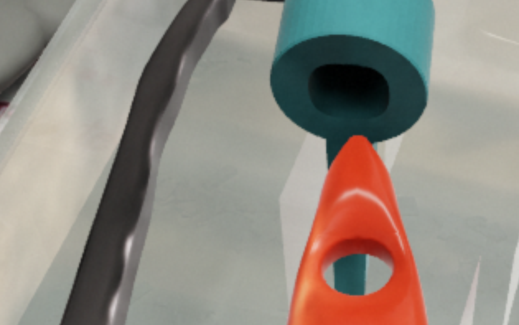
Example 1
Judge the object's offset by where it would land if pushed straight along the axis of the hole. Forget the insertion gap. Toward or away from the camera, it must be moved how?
Toward the camera
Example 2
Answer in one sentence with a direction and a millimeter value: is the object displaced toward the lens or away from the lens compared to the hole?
It is displaced 6.5 mm away from the lens.
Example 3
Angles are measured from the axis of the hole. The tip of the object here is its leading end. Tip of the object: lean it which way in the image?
Right
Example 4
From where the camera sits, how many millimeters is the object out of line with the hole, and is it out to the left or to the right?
2.6 mm, to the right
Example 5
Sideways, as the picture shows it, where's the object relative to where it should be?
Too far right
